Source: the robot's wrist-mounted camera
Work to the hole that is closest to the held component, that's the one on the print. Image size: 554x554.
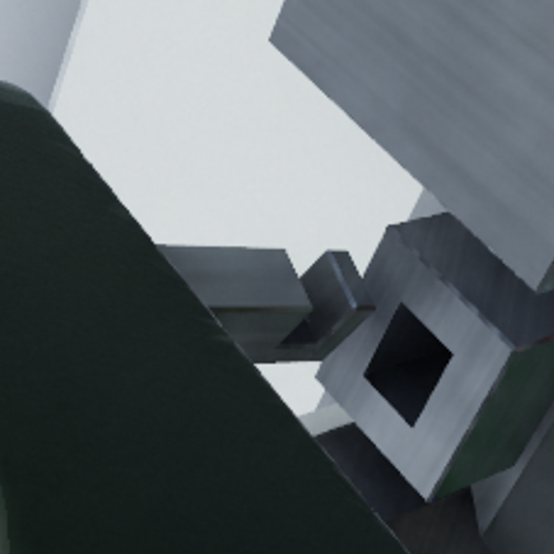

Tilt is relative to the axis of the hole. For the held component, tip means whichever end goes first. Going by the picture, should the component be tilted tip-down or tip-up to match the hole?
tip-up
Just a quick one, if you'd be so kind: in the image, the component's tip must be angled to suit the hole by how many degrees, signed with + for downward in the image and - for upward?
-11°
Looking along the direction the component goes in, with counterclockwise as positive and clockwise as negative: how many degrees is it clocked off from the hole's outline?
-15°
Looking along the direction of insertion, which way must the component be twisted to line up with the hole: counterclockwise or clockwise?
counterclockwise
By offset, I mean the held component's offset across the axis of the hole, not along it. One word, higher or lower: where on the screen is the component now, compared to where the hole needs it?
higher
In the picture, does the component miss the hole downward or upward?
It misses upward in the picture.
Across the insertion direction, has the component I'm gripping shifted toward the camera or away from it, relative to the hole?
It has shifted away from the camera.
